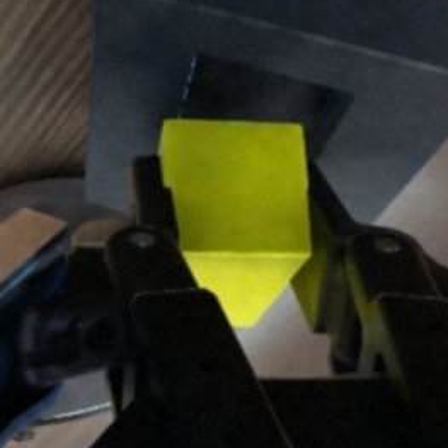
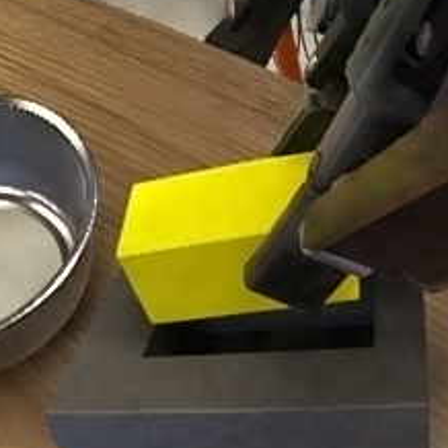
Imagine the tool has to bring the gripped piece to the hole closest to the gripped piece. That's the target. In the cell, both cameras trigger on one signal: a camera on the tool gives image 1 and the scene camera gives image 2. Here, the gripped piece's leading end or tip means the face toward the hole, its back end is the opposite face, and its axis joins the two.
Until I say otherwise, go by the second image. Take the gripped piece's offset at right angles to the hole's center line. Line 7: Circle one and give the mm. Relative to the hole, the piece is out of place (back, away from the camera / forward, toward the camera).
Back, away from the camera, 6 mm
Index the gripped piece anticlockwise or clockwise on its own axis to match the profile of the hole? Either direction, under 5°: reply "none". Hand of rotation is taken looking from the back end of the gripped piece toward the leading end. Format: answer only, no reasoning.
none
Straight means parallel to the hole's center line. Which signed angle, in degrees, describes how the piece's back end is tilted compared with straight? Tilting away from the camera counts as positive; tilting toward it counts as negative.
-13°
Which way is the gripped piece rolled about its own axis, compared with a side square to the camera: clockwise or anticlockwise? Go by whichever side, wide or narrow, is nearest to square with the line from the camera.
Clockwise
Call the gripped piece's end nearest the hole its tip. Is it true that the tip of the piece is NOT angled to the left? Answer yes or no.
yes
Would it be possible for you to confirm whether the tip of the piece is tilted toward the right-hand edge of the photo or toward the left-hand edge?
It is tilted toward the right-hand edge.
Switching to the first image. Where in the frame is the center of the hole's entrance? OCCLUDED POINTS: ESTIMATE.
[243, 148]
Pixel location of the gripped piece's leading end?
[212, 178]
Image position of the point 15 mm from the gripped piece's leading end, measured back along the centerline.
[214, 236]
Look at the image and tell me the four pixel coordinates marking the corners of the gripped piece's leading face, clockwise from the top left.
[163, 117], [303, 121], [248, 224], [143, 221]
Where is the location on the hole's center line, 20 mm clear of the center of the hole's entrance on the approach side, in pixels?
[228, 219]
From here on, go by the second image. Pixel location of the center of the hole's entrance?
[262, 315]
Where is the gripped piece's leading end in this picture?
[256, 275]
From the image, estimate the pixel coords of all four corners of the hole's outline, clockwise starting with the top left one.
[169, 289], [376, 274], [374, 347], [141, 357]
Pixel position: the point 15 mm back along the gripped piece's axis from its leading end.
[242, 237]
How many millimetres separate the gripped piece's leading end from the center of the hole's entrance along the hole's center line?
10 mm
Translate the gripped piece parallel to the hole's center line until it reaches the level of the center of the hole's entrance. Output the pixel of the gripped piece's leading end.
[262, 303]
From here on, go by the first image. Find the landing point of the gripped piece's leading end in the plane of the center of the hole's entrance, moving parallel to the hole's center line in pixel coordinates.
[220, 144]
